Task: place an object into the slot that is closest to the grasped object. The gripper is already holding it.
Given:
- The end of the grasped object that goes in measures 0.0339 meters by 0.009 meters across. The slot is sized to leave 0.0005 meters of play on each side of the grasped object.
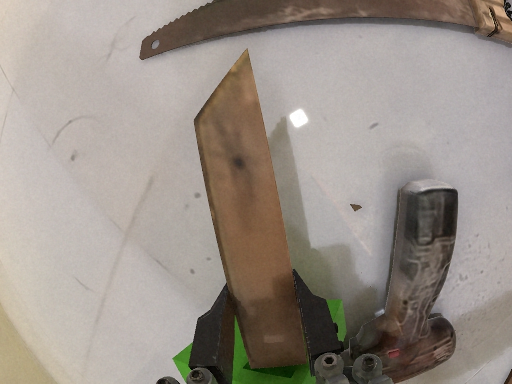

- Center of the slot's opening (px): (268, 368)
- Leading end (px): (278, 363)
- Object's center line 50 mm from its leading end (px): (264, 295)
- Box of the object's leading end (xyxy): [251, 354, 307, 370]
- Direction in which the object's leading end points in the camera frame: [0.19, 0.98, 0.04]
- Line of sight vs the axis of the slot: 47°
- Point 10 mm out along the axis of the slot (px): (265, 357)
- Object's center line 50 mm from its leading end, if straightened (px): (258, 297)
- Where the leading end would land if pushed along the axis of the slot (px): (280, 366)
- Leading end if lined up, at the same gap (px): (267, 364)

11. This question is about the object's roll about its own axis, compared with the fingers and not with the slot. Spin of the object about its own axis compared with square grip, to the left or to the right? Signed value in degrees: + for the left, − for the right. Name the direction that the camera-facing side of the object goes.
2

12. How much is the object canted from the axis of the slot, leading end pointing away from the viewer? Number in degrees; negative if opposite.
0

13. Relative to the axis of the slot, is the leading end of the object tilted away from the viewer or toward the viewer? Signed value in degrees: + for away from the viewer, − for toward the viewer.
0

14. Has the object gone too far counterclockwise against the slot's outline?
Yes

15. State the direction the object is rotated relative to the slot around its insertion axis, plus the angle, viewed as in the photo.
counterclockwise, 26°

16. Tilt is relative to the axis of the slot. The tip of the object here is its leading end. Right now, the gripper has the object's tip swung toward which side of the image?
Left
